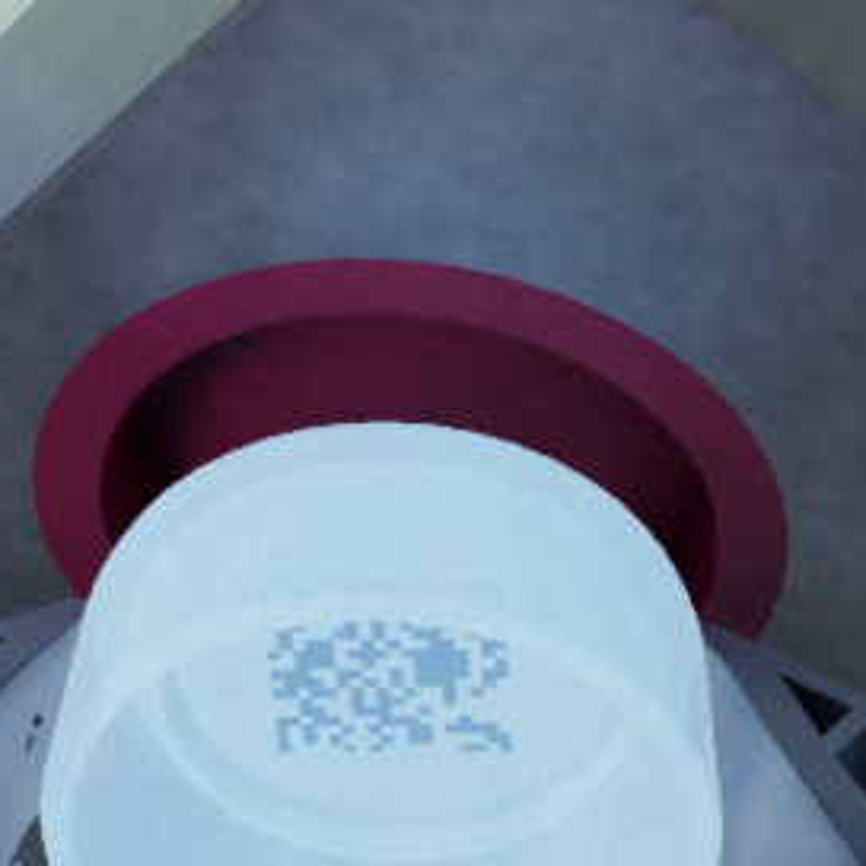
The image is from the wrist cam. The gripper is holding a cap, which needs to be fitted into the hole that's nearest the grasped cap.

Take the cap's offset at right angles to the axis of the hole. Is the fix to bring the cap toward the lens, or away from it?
Away from the lens, 4.8 mm.
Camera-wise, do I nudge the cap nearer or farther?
farther
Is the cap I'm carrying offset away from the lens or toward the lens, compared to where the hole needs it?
It's offset toward the lens.
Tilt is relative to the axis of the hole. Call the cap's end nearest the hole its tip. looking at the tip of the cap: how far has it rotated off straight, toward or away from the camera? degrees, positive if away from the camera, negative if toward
+7°
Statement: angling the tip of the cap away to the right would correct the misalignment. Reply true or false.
true
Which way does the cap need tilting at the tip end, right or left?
Right
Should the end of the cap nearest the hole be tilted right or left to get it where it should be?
right
